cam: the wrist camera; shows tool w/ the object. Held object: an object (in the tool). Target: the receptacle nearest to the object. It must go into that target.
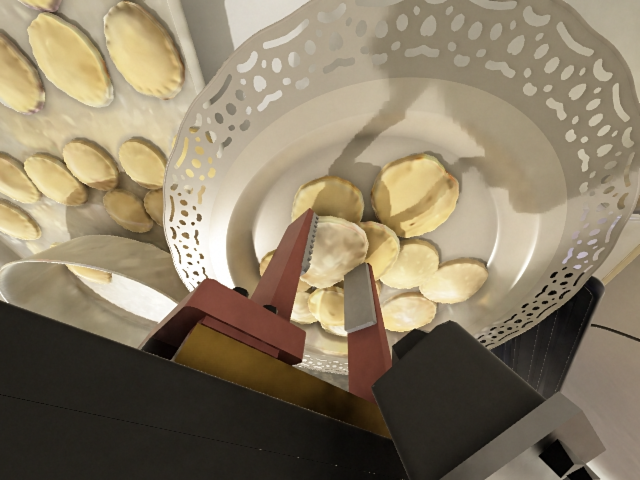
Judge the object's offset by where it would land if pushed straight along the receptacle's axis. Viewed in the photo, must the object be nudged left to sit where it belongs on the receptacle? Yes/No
No
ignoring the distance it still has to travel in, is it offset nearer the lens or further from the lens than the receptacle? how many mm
nearer the lens, 33 mm
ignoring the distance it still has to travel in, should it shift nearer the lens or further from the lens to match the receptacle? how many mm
further from the lens, 33 mm
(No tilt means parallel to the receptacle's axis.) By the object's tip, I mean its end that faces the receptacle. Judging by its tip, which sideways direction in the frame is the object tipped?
Left
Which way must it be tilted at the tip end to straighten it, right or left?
right
